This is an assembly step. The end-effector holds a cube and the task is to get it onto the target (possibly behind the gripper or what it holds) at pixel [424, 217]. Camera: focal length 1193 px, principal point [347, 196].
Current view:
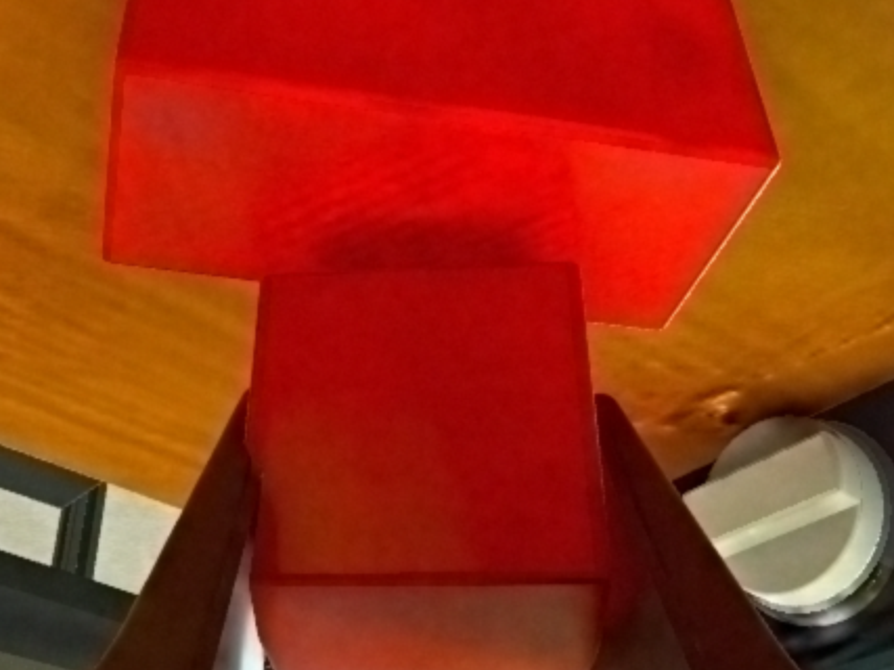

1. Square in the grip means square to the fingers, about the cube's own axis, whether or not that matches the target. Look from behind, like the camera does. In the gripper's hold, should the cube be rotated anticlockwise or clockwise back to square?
It should be rotated clockwise by 6.2 degrees.
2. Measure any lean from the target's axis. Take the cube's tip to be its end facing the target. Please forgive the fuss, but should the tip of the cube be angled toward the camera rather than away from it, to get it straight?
No
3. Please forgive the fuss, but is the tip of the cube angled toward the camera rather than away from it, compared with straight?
Yes
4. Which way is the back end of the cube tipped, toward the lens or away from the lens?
Away from the lens
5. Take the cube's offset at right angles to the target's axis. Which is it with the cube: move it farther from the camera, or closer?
Move it closer to the camera, 13.0 mm.
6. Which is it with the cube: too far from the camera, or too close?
Too far from the camera, 13.0 mm.
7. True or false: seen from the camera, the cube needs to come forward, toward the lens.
True
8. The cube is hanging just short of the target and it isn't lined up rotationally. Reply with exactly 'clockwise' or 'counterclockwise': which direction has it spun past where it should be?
counterclockwise
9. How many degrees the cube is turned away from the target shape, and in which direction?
17.4° counterclockwise
